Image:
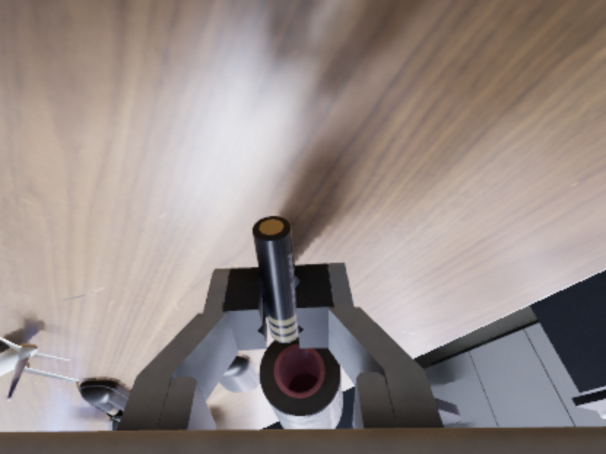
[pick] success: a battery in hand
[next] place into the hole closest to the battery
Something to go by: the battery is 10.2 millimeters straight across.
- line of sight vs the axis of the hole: 19 deg
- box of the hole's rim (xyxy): [278, 348, 320, 392]
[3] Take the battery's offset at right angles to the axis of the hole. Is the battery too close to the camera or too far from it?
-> Too far
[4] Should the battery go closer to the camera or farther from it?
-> Closer
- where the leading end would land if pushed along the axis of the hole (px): (291, 353)
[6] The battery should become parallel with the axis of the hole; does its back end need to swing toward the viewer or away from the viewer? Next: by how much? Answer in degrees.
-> 10 deg toward
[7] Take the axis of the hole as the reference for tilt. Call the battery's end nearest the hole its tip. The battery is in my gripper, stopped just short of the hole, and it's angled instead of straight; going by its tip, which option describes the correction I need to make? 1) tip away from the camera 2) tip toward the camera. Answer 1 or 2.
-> 1
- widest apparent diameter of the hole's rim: 44 px
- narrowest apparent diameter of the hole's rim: 41 px
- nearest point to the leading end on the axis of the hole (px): (293, 349)
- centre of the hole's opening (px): (299, 369)
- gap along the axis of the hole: 19 mm
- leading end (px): (285, 331)
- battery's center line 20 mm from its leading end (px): (279, 290)
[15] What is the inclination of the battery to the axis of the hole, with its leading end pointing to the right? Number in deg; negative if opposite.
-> -6
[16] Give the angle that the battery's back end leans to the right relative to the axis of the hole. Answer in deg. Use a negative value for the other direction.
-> 6
